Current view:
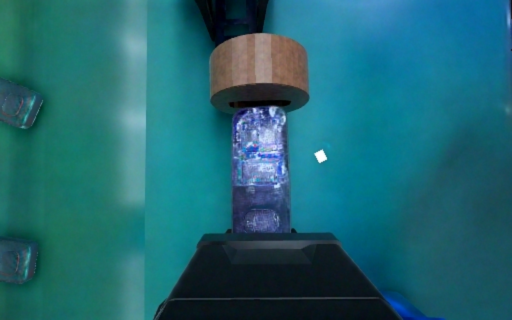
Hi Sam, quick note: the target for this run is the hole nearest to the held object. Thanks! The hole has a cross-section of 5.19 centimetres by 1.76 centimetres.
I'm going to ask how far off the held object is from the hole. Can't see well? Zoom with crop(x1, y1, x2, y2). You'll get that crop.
crop(150, 90, 370, 310)
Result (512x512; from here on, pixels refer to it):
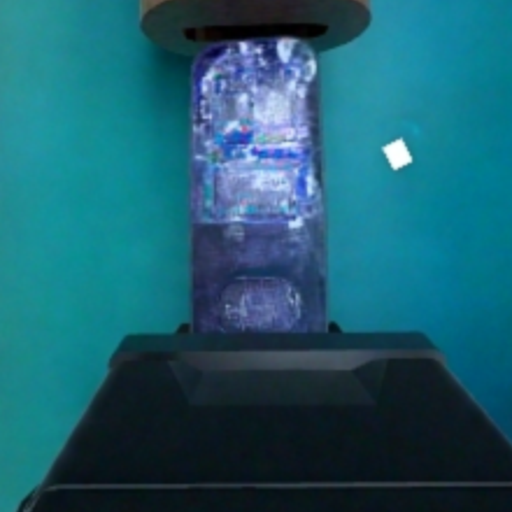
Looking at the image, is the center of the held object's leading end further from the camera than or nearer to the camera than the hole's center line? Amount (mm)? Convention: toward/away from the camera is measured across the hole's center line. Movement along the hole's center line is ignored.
Hard to tell from this view: somewhere between 3.0 mm nearer and 9.0 mm further. A closer look or another angle would help.
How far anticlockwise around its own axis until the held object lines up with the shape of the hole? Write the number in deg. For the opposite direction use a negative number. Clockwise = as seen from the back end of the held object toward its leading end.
-8
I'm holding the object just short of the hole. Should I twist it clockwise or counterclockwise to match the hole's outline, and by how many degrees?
Clockwise, 8 degrees.
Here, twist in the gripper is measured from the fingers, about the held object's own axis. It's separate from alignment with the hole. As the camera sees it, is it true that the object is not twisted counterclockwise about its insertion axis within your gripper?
No
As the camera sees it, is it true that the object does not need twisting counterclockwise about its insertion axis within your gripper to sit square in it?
Yes
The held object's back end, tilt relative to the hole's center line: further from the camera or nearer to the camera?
nearer
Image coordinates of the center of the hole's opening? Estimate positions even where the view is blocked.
(255, 32)
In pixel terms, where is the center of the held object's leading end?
(254, 42)
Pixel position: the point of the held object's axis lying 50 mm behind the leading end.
(256, 176)
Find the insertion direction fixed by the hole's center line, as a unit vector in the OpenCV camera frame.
[-0.02, -1.00, 0.04]
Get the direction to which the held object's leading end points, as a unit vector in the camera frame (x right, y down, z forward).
[-0.01, -0.99, 0.14]
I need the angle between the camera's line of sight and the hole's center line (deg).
72 deg
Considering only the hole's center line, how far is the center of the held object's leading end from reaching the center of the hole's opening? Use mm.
2.8 mm
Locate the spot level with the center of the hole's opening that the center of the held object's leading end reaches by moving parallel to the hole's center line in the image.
(254, 34)
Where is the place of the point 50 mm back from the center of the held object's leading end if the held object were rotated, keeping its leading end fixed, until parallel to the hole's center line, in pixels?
(258, 177)
